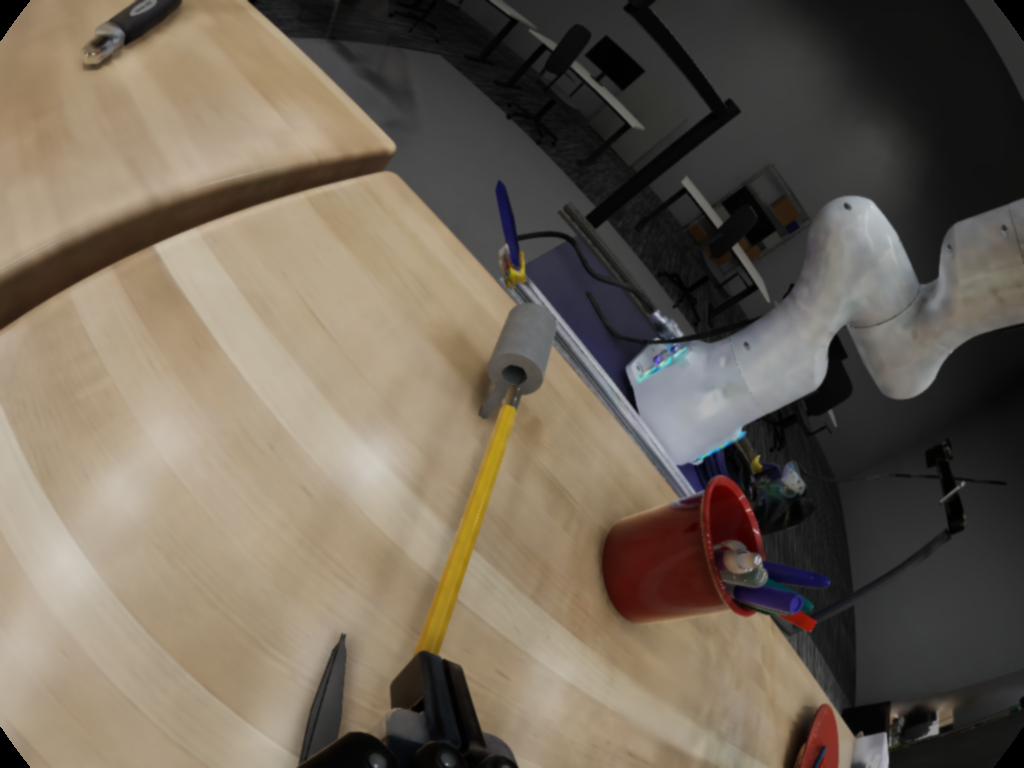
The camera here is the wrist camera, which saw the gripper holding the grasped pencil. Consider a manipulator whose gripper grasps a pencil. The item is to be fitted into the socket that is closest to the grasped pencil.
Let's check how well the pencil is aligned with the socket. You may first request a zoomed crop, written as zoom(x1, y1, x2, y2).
zoom(470, 350, 580, 460)
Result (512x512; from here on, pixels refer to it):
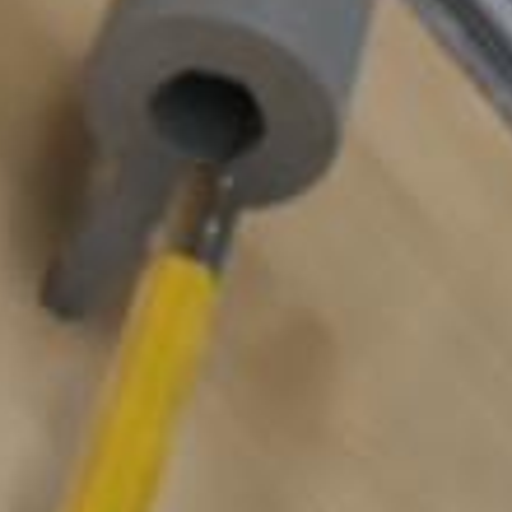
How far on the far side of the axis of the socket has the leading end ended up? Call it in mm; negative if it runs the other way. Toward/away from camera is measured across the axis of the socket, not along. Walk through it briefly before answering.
Leading end at (214, 180), socket at (208, 116)
Gap along the axis ≈ 11.0 mm
Pushed straight in, it lands at (236, 110)
Its miss has a component of 14.8 px toward the camera
Scale that way ≈ 6.5 px/mm
Offset = 14.8 / 6.5 = 2.3 mm
Final answer: -2.3
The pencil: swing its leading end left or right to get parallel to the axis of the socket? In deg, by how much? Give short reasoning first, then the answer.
Leading end at (214, 180)
30 mm back along its center line: (142, 395)
If it were straight, that would be at (144, 400)
The difference has a component of 3.3 px left
At about 10.56 px/mm, that's 3.3 / 10.56 = 0.3 mm
Its rear end leans asin(0.3 / 30) = 1° that way, so its leading end points right
Final answer: left, 1°
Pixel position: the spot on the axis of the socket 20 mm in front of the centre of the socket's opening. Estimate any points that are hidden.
(164, 247)
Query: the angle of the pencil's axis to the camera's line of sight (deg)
46°
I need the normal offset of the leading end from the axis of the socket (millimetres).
3.6 mm
